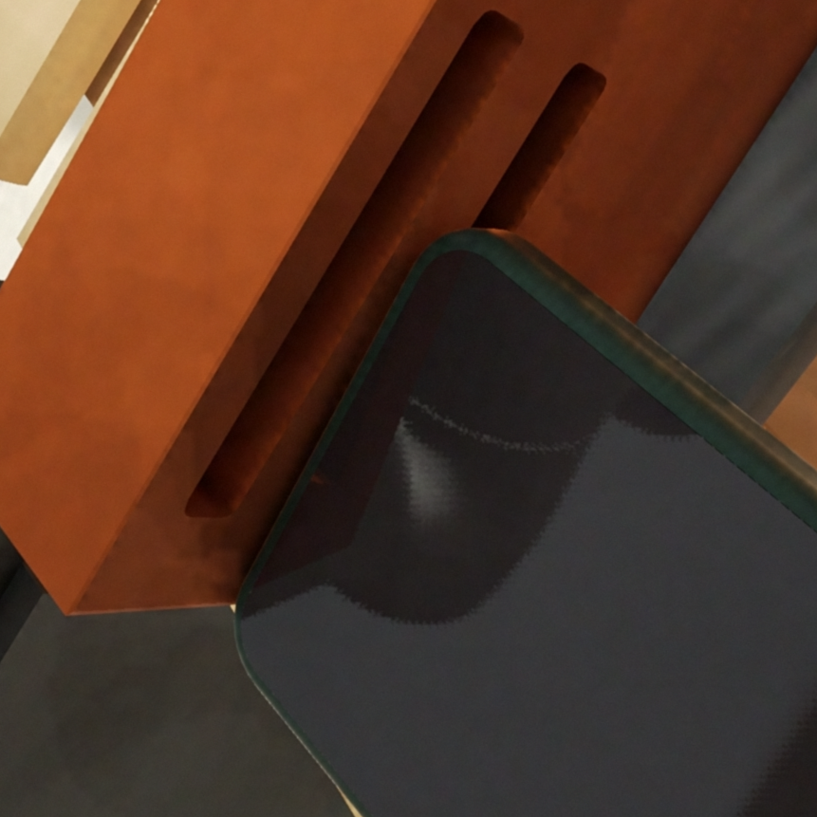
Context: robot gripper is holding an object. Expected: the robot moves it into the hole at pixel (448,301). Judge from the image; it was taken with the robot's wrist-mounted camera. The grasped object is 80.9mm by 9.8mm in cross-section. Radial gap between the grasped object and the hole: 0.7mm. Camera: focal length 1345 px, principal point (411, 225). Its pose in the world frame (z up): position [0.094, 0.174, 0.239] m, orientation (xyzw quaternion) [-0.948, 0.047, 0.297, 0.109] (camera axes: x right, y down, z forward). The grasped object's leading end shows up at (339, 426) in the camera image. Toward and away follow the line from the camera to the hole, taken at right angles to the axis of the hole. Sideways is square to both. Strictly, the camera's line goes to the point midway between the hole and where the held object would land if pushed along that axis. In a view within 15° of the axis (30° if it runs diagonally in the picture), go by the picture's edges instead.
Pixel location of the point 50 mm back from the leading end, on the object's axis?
(580, 670)
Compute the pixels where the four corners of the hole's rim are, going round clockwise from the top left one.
(575, 58), (610, 79), (335, 519), (290, 518)
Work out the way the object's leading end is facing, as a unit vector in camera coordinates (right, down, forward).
[-0.65, -0.55, 0.53]
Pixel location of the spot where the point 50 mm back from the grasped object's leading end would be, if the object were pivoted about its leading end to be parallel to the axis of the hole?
(580, 661)
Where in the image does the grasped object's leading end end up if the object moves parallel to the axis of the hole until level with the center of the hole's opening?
(332, 419)
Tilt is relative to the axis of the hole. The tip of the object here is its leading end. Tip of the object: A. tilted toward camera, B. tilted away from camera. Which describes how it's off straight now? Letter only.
A
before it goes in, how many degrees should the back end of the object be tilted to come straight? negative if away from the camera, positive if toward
+3°
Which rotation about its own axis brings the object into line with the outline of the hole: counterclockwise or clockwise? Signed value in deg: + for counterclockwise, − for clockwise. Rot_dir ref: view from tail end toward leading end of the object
-9
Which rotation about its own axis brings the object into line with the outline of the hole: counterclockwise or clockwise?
clockwise
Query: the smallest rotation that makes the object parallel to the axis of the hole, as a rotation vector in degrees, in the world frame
[-2, -2, 2]
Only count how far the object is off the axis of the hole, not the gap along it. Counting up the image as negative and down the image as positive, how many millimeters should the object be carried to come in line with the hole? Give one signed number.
-24.8 mm
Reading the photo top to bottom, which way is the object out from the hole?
Toward the bottom
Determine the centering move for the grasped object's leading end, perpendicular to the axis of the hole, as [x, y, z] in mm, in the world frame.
[14.7, 17.4, -10.0]
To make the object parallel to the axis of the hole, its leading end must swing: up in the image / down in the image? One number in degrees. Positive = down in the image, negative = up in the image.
1
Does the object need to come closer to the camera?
No.
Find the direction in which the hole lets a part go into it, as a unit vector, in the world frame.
[-0.76, 0.65, 0.00]
